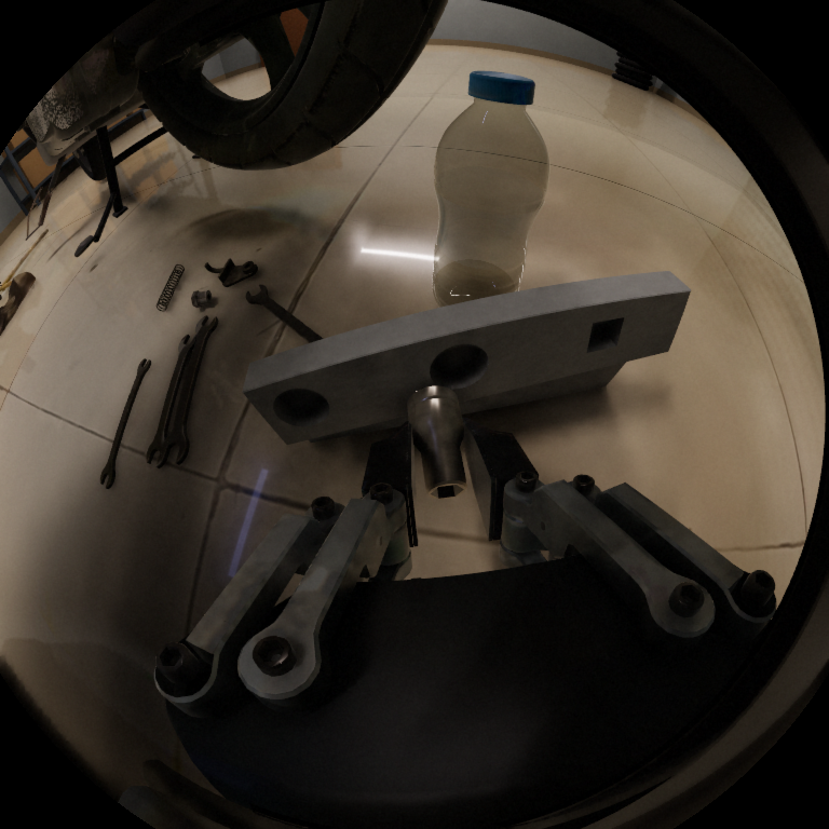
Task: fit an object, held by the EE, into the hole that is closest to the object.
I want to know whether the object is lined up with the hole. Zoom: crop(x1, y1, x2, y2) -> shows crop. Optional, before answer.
crop(350, 300, 560, 510)
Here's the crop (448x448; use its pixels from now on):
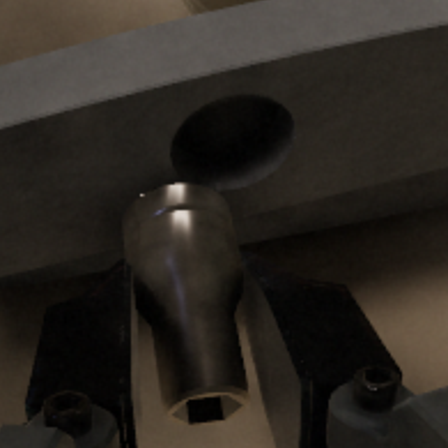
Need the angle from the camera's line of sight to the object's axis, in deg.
51°
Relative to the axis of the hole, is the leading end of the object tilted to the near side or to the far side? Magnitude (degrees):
Near side, 1°
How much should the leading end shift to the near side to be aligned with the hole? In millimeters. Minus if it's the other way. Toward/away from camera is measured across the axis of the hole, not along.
12.0
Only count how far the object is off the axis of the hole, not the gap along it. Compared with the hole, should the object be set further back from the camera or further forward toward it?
Further forward
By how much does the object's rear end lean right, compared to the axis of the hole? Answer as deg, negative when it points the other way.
-3
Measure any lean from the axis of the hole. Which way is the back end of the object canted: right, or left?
It's canted left.
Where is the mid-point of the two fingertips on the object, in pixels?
(183, 267)
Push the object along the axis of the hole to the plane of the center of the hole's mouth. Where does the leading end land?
(173, 207)
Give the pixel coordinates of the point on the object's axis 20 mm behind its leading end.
(189, 298)
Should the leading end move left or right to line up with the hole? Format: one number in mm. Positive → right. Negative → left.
14.4
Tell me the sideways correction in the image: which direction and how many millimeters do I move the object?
Right, 14.4 mm
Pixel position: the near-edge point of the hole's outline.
(222, 97)
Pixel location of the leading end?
(174, 212)
